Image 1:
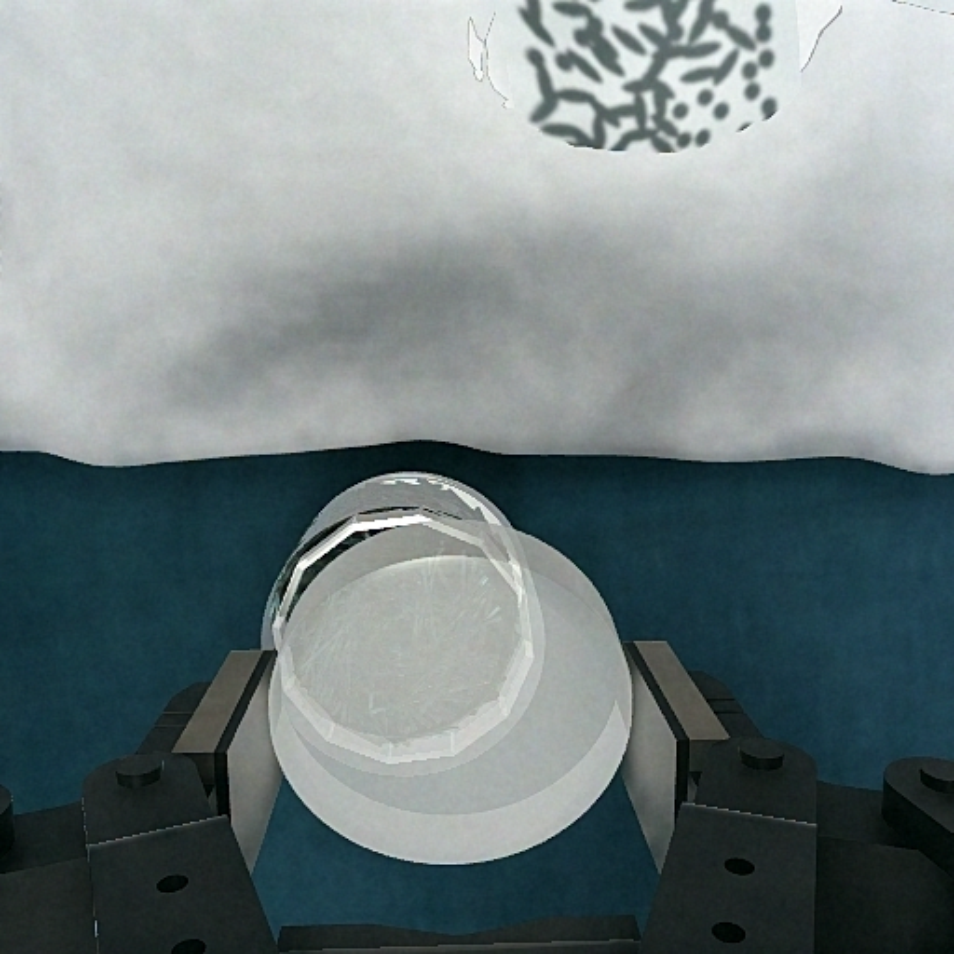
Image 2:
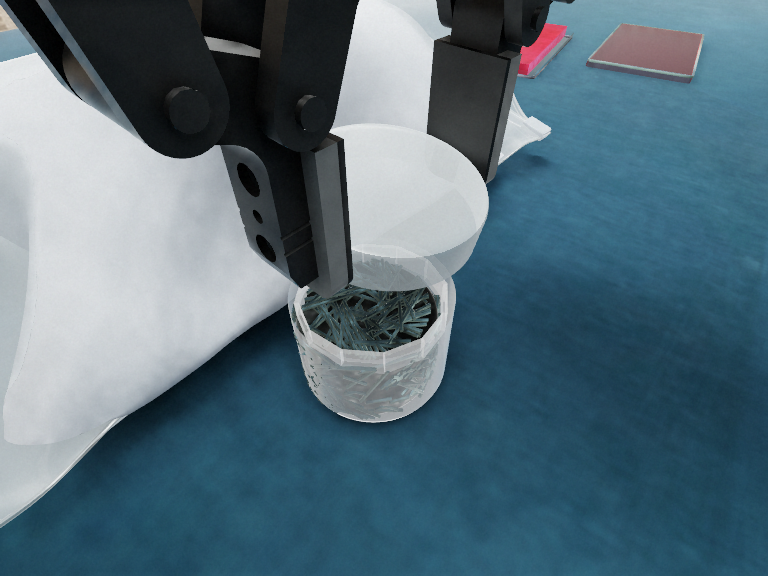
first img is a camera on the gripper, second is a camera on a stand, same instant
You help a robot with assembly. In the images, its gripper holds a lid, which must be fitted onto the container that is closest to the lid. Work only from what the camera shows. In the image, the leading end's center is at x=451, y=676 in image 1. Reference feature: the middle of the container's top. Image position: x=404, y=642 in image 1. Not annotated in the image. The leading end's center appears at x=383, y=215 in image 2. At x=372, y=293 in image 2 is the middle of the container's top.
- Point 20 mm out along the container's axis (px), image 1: x=398, y=685
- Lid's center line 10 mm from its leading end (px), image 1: x=451, y=712
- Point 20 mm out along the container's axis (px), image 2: x=370, y=243
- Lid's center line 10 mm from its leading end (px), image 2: x=388, y=187
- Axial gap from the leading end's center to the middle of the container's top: 23 mm
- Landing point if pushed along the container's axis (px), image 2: x=384, y=274
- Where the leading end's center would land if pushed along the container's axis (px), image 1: x=450, y=627
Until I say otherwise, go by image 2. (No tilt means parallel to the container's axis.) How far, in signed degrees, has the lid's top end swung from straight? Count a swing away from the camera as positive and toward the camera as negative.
-7°
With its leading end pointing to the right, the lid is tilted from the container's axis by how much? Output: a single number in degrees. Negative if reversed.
-8
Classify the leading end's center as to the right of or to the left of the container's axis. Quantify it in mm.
Right, 4 mm
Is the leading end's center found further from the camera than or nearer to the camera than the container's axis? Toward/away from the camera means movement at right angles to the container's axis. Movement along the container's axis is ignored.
Further
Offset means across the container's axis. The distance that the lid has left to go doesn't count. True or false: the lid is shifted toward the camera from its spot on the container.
False
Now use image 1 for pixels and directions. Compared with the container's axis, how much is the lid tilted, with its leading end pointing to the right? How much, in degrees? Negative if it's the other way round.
-1
